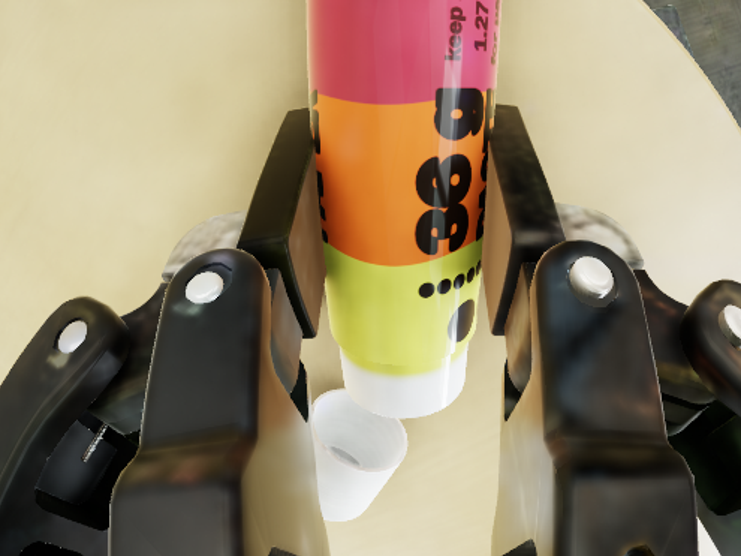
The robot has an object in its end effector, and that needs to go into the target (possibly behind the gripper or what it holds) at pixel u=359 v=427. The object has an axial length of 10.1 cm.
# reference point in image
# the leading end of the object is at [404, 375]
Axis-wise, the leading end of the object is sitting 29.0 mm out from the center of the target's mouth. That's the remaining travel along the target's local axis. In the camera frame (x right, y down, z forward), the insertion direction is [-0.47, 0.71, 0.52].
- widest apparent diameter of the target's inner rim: 98 px
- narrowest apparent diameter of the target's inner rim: 68 px
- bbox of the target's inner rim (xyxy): [312, 391, 403, 468]
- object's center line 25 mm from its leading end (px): [402, 274]
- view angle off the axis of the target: 46°
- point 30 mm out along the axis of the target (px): [406, 348]
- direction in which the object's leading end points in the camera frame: [-0.03, 0.78, 0.63]
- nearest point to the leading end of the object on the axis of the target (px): [404, 351]
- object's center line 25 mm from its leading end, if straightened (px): [460, 285]
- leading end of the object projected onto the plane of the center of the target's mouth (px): [357, 452]
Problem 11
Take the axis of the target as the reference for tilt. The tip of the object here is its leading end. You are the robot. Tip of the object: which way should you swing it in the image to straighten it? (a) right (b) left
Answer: b
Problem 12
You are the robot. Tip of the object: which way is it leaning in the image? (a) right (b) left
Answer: a
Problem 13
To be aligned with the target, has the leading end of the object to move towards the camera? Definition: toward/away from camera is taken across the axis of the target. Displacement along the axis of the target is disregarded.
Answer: no
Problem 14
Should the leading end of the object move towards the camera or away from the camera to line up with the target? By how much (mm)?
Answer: 8.5 mm away
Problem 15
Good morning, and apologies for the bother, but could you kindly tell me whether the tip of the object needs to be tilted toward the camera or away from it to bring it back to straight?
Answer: Toward
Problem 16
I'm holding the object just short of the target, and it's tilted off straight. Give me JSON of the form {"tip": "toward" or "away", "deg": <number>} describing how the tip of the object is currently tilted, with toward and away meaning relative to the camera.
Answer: {"tip": "away", "deg": 10}
